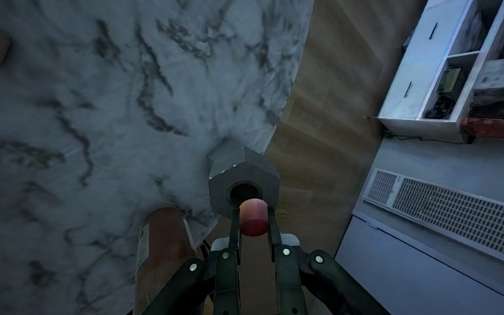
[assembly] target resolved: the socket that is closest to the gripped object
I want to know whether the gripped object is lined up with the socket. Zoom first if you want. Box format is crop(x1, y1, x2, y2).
crop(200, 160, 300, 260)
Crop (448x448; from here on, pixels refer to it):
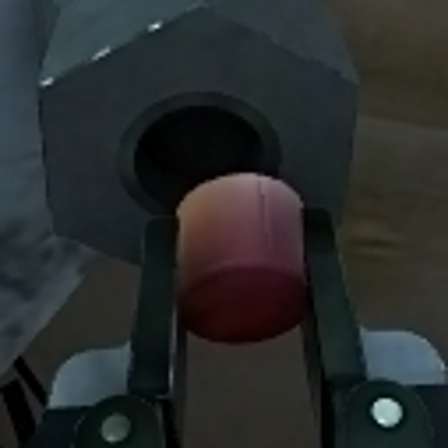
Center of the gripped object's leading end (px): (239, 216)
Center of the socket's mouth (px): (199, 161)
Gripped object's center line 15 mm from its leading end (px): (245, 285)
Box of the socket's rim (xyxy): [133, 105, 264, 213]
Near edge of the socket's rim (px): (195, 105)
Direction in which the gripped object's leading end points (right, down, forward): [-0.06, -0.58, 0.81]
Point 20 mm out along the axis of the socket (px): (201, 226)
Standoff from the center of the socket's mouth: 18.7 mm
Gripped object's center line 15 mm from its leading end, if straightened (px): (245, 275)
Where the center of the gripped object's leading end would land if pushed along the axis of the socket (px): (233, 156)
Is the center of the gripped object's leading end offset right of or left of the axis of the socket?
Right
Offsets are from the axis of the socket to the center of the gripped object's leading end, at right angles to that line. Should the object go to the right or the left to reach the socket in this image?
The left
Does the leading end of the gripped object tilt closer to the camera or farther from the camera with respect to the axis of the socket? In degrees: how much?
Closer, 10.4 deg
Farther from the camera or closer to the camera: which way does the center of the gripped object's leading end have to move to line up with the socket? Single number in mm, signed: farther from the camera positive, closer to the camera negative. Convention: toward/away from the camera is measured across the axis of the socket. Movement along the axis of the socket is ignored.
0.6
